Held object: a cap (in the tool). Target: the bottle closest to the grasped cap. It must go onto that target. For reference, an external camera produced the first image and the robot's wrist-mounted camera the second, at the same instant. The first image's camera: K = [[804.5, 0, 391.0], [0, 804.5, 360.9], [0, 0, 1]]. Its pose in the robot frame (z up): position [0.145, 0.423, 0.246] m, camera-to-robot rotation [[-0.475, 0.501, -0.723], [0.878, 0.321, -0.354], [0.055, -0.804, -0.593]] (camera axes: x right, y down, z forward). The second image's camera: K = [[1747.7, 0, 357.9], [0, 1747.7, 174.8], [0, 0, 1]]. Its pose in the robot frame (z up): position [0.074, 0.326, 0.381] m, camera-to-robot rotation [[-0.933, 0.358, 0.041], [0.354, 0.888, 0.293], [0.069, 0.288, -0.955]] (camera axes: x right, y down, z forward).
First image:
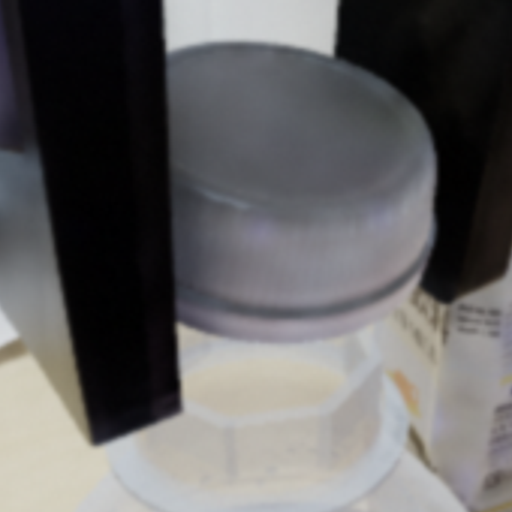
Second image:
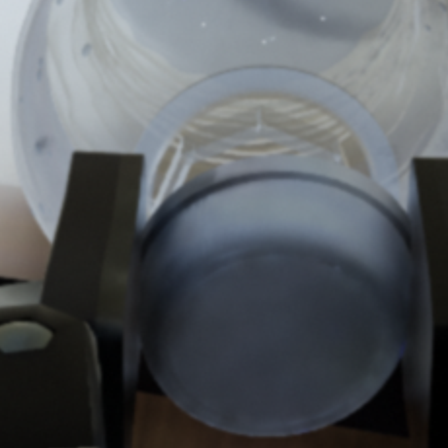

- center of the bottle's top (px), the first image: (258, 344)
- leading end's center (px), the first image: (267, 229)
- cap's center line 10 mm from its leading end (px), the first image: (279, 133)
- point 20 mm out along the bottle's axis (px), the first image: (247, 142)
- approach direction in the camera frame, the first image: [-0.05, 0.80, 0.59]
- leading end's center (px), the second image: (277, 269)
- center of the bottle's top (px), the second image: (260, 231)
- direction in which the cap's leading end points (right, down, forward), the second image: [-0.04, -0.53, 0.84]
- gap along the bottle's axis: 11.8 mm
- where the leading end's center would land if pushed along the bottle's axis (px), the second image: (274, 232)
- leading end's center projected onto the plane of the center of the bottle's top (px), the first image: (272, 339)
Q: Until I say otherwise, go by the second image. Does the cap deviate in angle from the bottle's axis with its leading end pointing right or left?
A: right
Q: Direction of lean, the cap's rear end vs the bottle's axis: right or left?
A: left
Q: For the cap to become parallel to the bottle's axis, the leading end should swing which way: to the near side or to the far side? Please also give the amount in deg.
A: 15.4° to the far side
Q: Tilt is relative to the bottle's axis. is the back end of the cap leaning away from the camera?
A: yes
